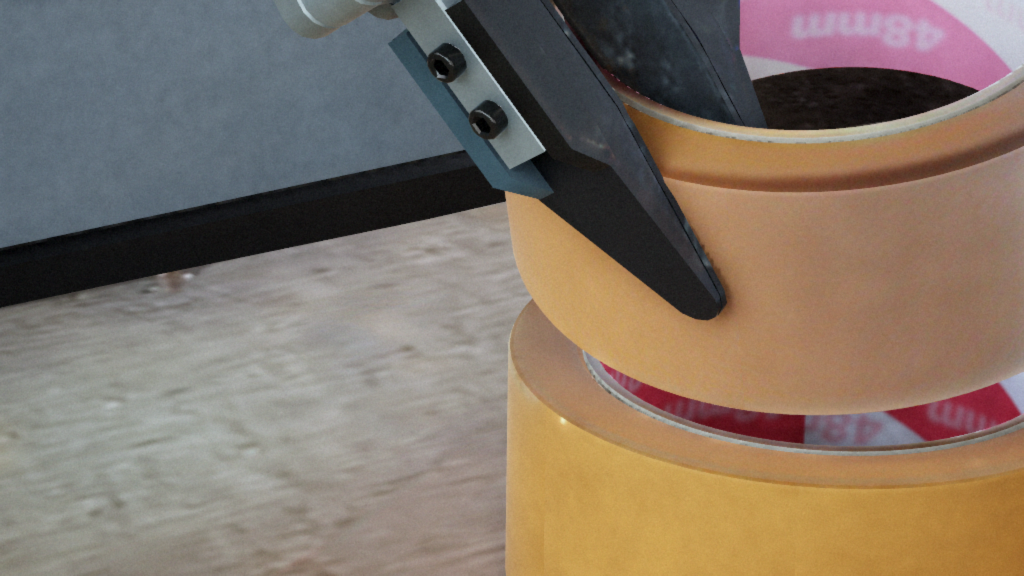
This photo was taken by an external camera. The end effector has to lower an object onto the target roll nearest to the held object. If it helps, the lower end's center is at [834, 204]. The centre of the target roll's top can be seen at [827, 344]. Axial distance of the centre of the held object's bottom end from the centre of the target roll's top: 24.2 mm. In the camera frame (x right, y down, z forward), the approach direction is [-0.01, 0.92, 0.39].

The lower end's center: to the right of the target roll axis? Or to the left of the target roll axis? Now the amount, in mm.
left, 0.1 mm

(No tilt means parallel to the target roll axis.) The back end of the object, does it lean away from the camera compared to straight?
No

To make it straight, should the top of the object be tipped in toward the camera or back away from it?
It should be tipped 17 degrees back away from the camera.

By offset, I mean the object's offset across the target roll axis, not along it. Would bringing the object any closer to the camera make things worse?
No

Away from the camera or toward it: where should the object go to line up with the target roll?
Toward it

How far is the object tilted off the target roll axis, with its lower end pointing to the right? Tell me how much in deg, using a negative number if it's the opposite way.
5

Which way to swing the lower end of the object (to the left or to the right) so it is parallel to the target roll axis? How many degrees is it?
left, 5 degrees

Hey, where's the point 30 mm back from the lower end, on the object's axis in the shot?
[825, 51]

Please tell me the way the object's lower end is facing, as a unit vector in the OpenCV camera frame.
[0.11, 0.78, 0.62]

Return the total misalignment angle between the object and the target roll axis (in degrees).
17 degrees
